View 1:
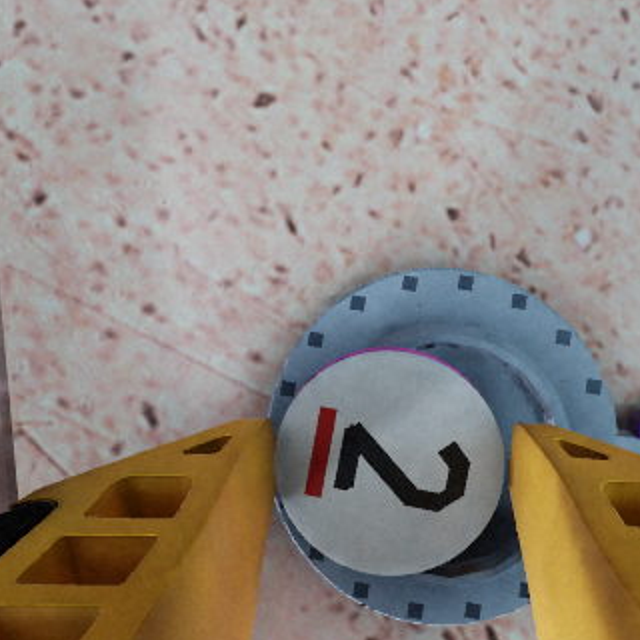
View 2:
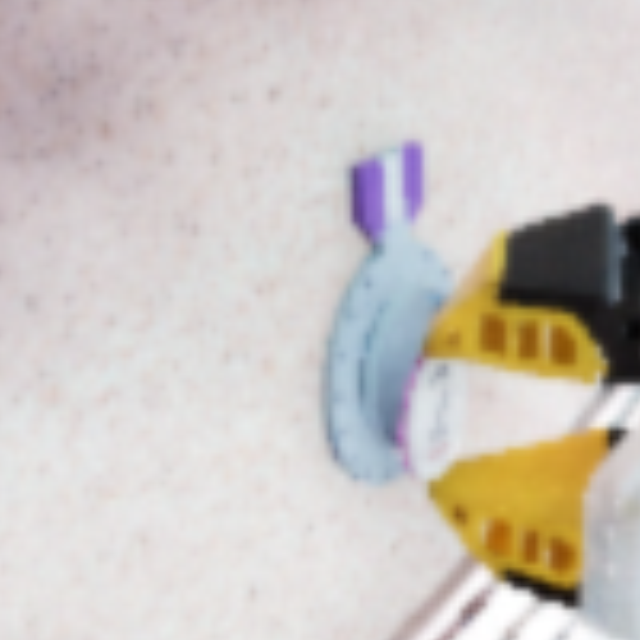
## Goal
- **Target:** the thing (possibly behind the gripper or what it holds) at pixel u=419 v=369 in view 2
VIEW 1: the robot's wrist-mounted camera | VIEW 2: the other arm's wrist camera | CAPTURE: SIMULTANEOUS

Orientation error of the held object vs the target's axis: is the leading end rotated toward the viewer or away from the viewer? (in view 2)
toward

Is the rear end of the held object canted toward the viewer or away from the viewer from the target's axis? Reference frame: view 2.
away

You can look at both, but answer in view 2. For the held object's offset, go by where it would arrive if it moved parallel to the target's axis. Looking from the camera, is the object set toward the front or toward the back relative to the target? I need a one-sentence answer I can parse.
It is set toward the back.

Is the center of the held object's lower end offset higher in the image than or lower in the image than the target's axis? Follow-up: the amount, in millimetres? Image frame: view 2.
lower, 10.3 mm

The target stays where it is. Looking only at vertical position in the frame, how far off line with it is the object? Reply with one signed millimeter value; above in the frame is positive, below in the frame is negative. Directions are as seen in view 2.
-10.3 mm

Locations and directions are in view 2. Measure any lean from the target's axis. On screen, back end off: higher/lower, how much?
Higher, 3°

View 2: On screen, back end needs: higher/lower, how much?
Lower, 3°
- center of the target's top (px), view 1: x=445, y=458
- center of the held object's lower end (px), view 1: x=388, y=455
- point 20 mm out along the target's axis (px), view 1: x=462, y=507
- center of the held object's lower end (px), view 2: x=430, y=409
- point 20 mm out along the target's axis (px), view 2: x=468, y=381
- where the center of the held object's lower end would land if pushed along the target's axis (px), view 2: x=418, y=406
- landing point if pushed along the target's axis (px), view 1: x=388, y=445
